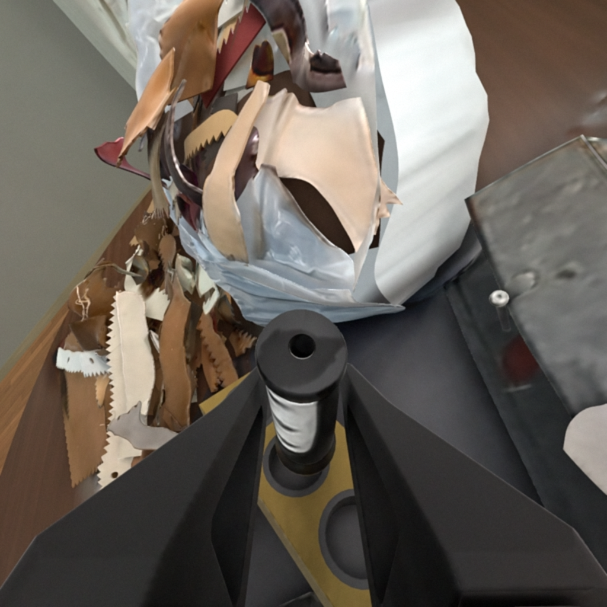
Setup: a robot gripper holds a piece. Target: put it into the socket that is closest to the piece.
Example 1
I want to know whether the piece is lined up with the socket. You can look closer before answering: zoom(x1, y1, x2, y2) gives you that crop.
zoom(120, 200, 460, 540)
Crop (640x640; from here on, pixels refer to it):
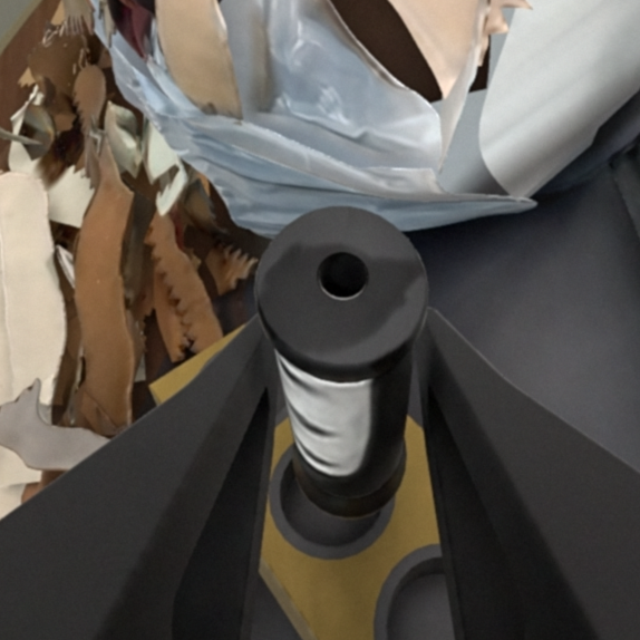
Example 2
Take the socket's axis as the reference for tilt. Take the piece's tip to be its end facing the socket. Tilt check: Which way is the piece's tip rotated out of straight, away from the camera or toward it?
The tip is rotated 8° away from the camera.
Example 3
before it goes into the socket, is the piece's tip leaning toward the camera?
no
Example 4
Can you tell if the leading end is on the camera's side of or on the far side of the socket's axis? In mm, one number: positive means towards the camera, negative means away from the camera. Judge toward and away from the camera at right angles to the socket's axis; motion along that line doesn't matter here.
6.3
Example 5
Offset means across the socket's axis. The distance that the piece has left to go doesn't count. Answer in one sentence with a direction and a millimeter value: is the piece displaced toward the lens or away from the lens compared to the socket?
It is displaced 6.3 mm toward the lens.
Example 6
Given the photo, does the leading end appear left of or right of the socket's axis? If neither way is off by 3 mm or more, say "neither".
Right
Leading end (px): (349, 457)
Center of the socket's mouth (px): (332, 486)
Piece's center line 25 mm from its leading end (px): (348, 420)
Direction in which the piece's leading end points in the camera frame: [0.02, 0.67, 0.74]
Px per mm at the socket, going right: 3.3
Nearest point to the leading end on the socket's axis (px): (329, 435)
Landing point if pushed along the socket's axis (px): (350, 508)
